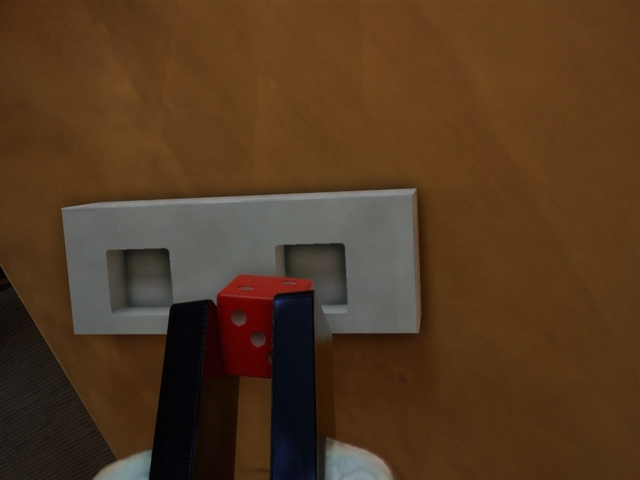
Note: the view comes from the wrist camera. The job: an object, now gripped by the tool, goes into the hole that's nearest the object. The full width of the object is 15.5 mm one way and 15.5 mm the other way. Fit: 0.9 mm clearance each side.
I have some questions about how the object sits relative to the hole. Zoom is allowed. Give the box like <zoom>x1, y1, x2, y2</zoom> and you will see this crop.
<zoom>210, 180, 370, 340</zoom>
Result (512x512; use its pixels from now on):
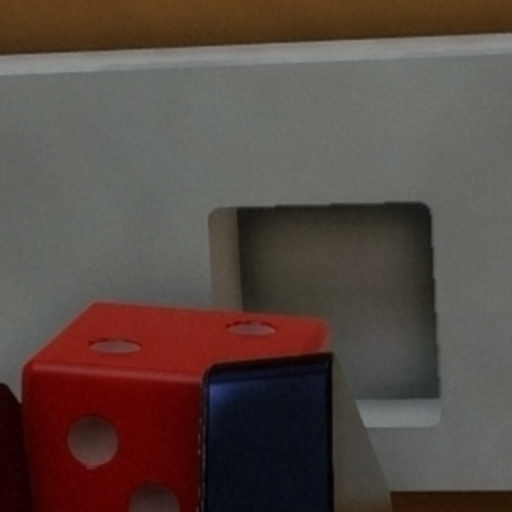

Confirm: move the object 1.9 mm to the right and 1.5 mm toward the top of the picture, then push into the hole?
No. Tilt the object's back end 3° to the left and 3° toward the top of the picture, pivoting on its leading end. Roll it 6° anticlockwise, as seen from its back end. Then make that move, and push it straight in.

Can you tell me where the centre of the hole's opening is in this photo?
(323, 316)

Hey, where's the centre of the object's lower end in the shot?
(205, 426)

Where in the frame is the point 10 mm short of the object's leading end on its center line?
(171, 475)

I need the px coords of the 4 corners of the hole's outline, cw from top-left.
(206, 207), (430, 201), (441, 426), (220, 428)

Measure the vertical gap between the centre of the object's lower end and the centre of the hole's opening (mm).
29.1

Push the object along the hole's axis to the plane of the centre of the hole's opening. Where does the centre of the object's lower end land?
(299, 335)

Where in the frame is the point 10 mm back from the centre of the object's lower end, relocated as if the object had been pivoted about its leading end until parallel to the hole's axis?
(163, 468)
